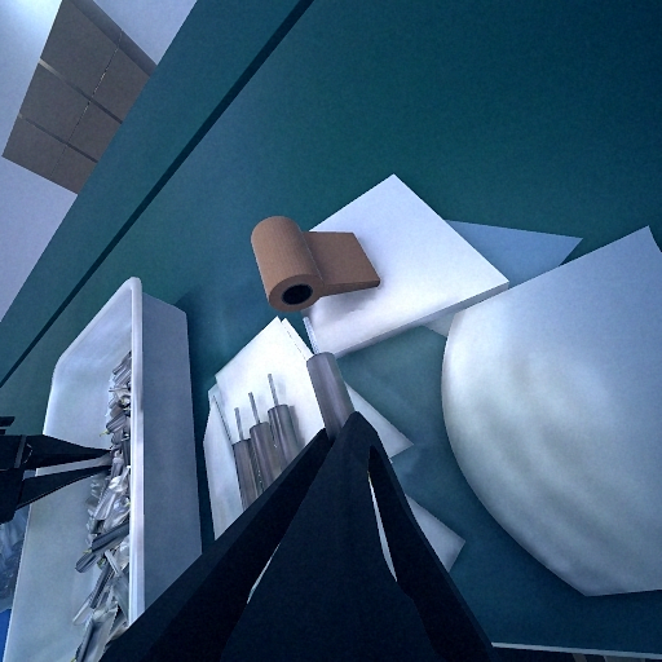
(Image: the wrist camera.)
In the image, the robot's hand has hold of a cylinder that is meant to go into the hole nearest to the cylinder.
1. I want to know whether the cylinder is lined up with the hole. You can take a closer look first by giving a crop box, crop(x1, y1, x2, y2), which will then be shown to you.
crop(210, 260, 390, 440)
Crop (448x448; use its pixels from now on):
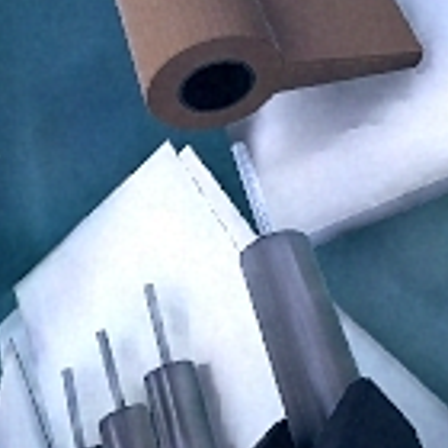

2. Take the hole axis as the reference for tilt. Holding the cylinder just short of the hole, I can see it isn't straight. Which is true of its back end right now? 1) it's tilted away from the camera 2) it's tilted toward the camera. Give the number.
2

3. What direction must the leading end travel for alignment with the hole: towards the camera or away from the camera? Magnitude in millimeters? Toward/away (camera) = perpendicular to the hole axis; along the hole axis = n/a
2.2 mm towards

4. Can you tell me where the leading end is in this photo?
[238, 145]

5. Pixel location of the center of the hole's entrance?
[217, 87]

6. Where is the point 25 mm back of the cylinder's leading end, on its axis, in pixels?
[271, 242]

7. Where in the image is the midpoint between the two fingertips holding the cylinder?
[343, 422]

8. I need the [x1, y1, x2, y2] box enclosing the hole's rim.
[182, 62, 251, 109]

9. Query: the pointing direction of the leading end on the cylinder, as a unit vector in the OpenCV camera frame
[-0.32, -0.79, 0.52]

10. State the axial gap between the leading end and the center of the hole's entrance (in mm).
15.2

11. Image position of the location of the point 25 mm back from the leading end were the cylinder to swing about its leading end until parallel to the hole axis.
[274, 245]
